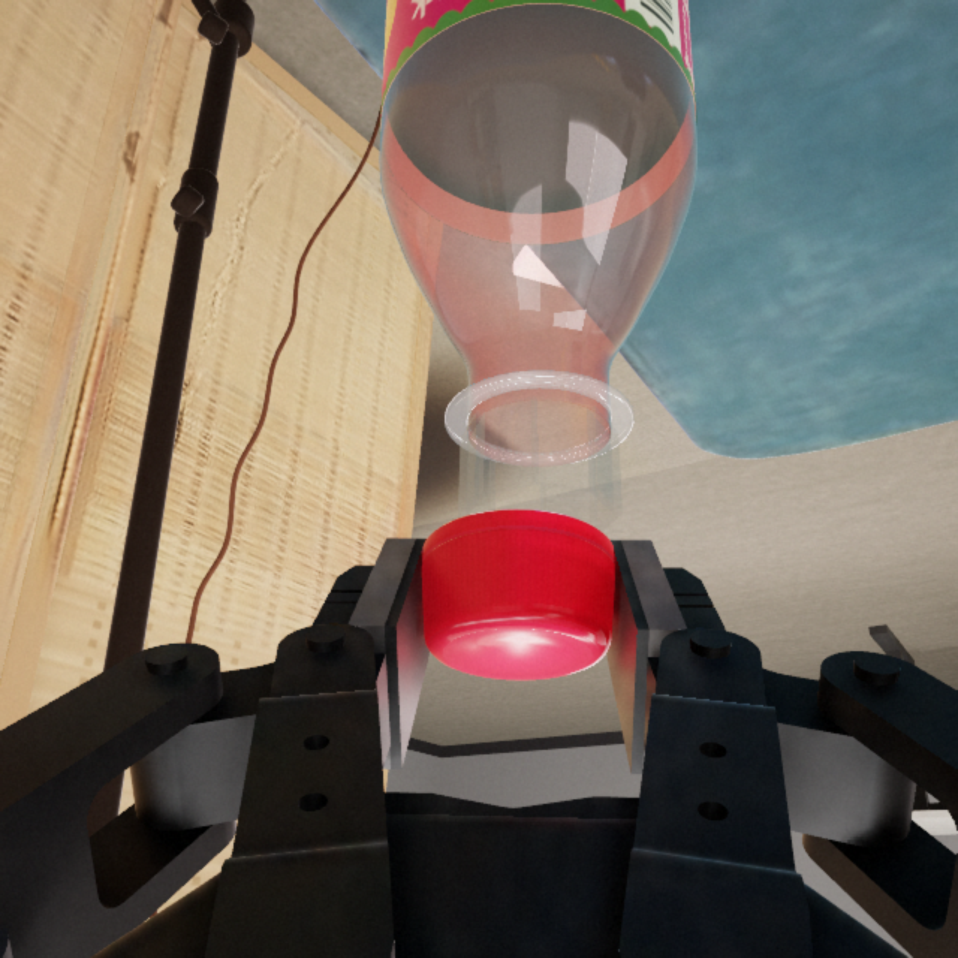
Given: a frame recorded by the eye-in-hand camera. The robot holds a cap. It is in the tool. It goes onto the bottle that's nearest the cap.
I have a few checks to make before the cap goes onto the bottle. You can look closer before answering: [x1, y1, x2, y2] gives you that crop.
[360, 390, 710, 740]
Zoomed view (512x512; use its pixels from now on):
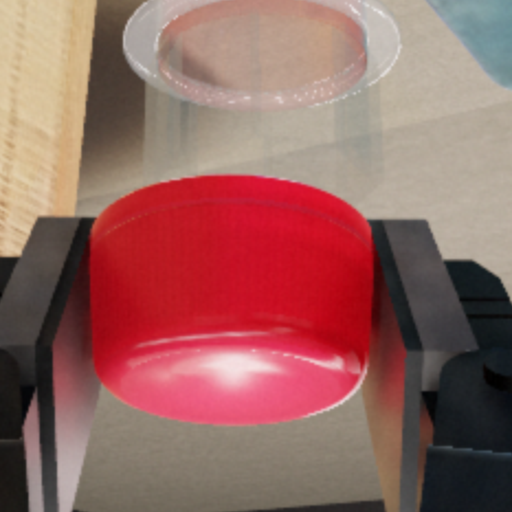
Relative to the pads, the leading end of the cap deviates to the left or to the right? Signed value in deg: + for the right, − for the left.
-0.1
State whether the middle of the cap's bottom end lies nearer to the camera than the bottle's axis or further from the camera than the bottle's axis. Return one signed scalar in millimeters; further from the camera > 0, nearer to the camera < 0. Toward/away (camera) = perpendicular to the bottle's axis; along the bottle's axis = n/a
7
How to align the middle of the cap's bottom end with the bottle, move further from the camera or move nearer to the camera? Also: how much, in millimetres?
7 mm nearer
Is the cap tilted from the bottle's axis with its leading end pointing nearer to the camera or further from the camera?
further
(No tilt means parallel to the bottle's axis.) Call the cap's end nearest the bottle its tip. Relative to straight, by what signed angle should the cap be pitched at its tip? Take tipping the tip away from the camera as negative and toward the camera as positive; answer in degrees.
+5.0°
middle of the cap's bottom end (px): [231, 238]
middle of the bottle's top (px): [262, 184]
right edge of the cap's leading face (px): [371, 238]
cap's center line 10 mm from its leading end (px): [230, 320]
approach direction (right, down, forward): [0.02, -0.90, 0.43]
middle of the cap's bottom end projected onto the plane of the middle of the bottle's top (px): [231, 207]
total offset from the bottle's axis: 8 mm
